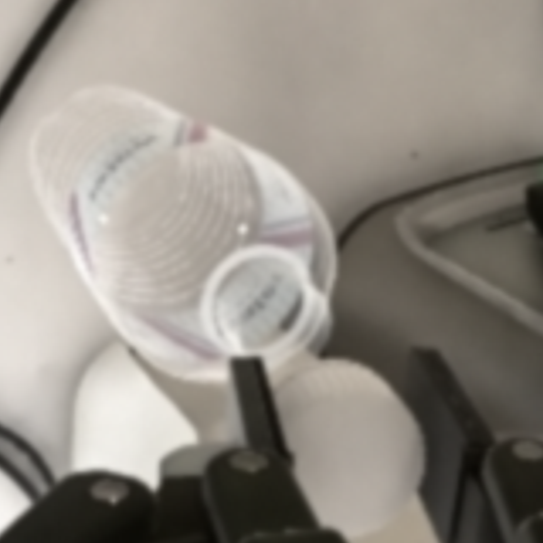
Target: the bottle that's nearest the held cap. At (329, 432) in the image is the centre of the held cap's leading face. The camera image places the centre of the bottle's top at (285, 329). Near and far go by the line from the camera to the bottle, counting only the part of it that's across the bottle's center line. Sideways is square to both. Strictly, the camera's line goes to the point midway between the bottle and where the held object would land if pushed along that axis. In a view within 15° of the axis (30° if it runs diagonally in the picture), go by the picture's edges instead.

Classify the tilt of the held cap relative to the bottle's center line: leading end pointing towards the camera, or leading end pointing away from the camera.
away
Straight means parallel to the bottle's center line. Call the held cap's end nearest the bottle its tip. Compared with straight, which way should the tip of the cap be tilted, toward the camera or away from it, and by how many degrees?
Toward the camera, 17°
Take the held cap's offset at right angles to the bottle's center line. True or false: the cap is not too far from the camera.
True
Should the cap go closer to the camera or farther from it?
Farther
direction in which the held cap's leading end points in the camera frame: [-0.04, -0.23, 0.97]
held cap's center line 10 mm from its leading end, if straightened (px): (352, 458)
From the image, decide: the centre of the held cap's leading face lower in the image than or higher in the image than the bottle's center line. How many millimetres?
8.4 mm lower
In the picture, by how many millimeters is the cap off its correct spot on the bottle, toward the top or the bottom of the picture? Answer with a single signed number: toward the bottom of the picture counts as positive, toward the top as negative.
+8.4 mm
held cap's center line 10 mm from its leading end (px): (339, 450)
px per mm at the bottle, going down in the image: 4.5
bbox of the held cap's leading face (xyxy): [254, 359, 401, 502]
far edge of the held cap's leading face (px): (375, 481)
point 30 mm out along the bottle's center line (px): (344, 384)
